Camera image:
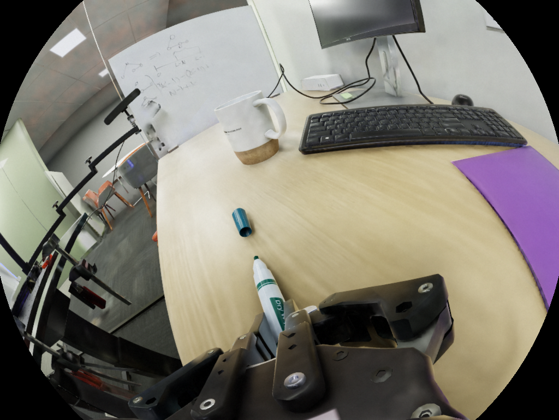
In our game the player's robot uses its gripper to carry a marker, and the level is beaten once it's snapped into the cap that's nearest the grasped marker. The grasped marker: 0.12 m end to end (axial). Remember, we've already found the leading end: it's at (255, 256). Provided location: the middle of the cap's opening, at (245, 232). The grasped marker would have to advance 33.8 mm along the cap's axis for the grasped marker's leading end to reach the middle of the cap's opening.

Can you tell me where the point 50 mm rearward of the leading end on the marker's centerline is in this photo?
(270, 298)
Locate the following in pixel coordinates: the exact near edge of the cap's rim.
(243, 227)
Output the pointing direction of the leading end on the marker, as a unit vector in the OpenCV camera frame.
[-0.33, -0.49, 0.81]
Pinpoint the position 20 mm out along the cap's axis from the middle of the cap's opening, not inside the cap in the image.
(250, 244)
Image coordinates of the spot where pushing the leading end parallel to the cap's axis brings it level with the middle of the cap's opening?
(246, 234)
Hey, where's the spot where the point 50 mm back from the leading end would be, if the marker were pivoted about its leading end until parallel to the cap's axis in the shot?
(273, 299)
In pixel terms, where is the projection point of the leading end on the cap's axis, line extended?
(254, 253)
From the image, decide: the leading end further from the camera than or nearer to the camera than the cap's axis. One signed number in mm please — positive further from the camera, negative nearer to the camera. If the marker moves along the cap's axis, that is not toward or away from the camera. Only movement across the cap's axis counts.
4.1
